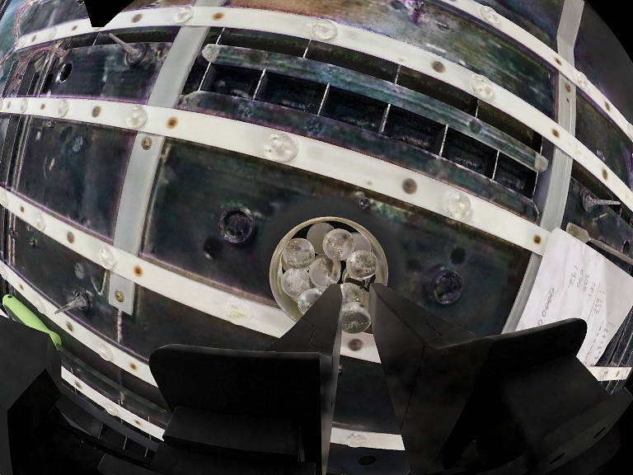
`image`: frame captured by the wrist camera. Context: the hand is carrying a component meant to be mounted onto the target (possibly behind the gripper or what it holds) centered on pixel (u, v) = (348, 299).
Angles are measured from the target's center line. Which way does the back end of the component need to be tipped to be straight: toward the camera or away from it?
The back end needs to be tipped toward the camera.

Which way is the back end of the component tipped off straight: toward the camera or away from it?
The back end is tipped away from the camera.

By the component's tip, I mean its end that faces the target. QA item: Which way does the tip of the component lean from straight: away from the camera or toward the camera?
The tip leans 10° toward the camera.
